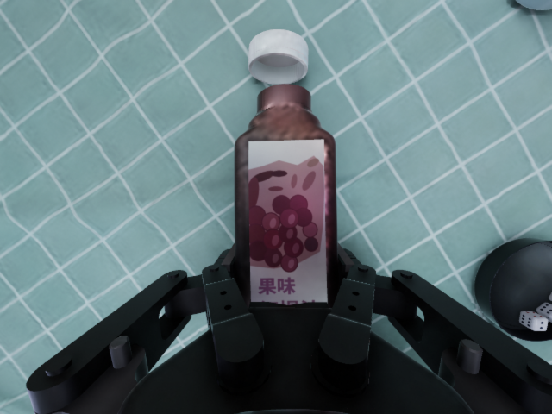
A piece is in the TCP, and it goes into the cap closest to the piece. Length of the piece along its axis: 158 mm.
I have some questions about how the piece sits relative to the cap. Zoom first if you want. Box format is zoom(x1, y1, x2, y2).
zoom(150, 0, 490, 340)
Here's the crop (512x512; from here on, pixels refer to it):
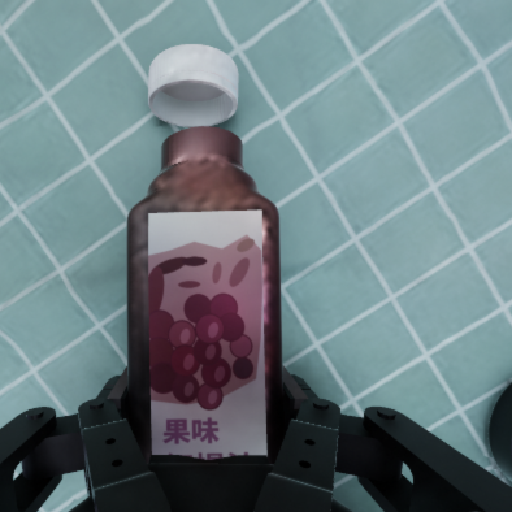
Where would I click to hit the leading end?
[201, 151]
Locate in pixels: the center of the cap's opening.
[192, 106]
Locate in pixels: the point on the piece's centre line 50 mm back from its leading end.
[203, 263]
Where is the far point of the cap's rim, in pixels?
[192, 125]
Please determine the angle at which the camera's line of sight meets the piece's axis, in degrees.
61 degrees
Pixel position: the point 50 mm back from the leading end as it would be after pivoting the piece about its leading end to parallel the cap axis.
[197, 265]
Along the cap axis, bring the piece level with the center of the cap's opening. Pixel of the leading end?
[203, 97]
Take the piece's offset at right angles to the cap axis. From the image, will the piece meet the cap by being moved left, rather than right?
Yes
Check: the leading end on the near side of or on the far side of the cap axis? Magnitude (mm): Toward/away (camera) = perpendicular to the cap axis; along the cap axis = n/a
near side, 8.1 mm
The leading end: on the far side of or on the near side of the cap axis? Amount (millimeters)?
near side, 8.1 mm
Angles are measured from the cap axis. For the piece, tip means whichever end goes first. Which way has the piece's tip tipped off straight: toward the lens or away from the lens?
Away from the lens, by 9°.
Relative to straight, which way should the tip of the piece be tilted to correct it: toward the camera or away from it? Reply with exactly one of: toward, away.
toward
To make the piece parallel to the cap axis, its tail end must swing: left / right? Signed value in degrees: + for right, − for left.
-3
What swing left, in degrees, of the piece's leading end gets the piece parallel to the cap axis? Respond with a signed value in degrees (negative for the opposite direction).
-3
